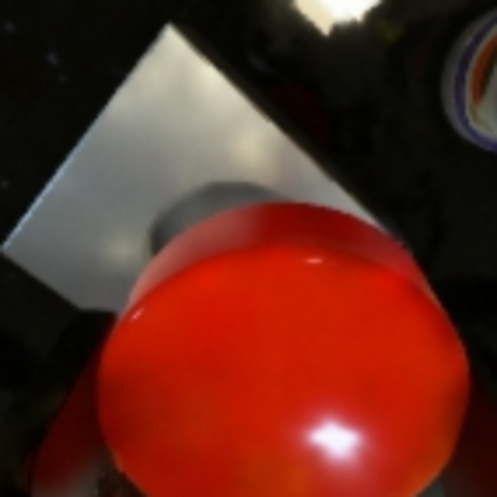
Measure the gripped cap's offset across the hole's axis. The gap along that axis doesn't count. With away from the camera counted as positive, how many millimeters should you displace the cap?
16.7 mm
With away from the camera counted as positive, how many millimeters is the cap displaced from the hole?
-16.7 mm
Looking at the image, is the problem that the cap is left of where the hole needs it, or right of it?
It's right of it.
